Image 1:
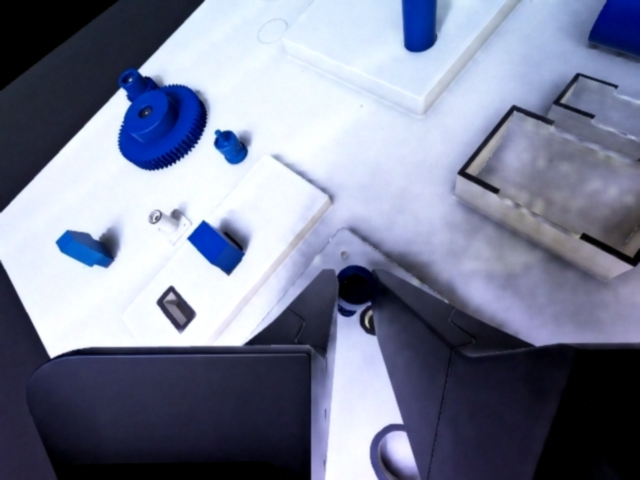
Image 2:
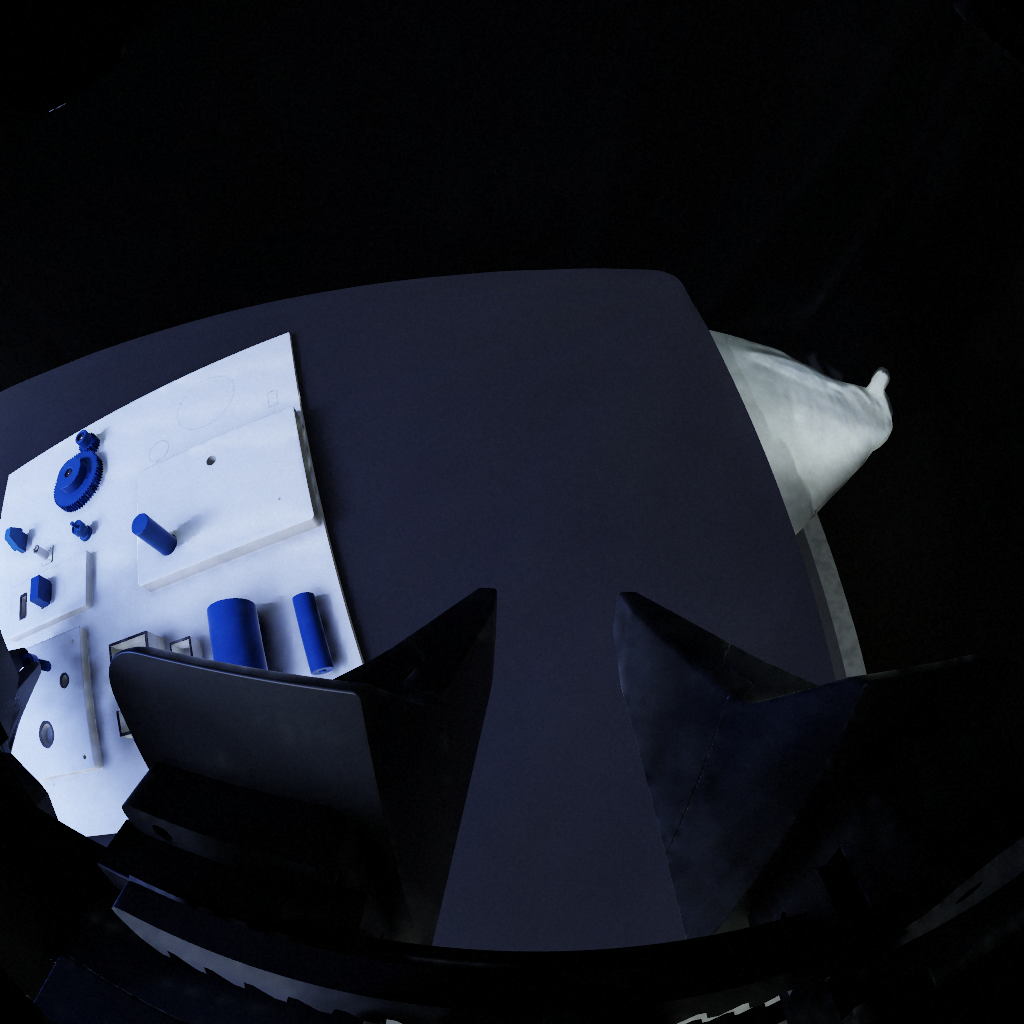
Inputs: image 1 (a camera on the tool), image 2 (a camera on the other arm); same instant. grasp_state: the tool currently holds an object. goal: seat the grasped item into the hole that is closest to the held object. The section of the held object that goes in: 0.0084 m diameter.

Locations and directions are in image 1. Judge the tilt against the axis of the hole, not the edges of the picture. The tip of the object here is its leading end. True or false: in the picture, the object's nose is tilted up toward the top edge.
False
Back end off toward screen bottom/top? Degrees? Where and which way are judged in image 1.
Toward screen top, 3.1°
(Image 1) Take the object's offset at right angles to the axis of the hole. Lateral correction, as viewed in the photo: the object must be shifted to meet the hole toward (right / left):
Right
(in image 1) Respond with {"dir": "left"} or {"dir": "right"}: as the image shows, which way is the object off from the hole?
{"dir": "left"}
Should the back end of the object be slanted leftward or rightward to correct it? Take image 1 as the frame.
It should be slanted leftward.
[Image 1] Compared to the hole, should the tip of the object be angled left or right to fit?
Right.
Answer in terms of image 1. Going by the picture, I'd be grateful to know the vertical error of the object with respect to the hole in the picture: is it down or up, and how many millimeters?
Up, 3.3 mm
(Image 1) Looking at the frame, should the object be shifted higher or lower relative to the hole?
Lower
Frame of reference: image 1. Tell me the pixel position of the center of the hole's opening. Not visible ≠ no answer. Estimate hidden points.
(375, 319)
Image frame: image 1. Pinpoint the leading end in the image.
(346, 306)
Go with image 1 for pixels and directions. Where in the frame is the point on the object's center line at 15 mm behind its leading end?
(350, 296)
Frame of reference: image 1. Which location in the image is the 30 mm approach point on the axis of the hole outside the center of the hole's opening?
(362, 308)
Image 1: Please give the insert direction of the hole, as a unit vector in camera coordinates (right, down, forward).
[0.28, 0.34, 0.90]
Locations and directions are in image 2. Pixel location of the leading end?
(47, 666)
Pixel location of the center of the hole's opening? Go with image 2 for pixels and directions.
(64, 680)
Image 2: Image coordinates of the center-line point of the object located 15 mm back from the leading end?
(37, 664)
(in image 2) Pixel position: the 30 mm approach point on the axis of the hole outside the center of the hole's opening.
(36, 671)
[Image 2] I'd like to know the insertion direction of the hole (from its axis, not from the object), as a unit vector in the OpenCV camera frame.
[-0.01, 0.46, 0.89]
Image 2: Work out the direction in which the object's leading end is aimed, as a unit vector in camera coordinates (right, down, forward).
[-0.30, 0.37, 0.88]
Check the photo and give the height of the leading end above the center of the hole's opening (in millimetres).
15.3
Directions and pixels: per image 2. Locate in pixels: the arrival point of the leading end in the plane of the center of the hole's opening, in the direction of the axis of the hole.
(61, 670)
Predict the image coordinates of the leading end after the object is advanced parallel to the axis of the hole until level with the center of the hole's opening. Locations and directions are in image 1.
(354, 312)
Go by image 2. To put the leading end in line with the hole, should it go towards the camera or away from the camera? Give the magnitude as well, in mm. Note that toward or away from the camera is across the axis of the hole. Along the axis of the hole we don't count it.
6.3 mm towards
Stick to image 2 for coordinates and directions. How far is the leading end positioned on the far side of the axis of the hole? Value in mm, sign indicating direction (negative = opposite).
6.3
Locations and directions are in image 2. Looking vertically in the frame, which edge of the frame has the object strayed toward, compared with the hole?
The top edge
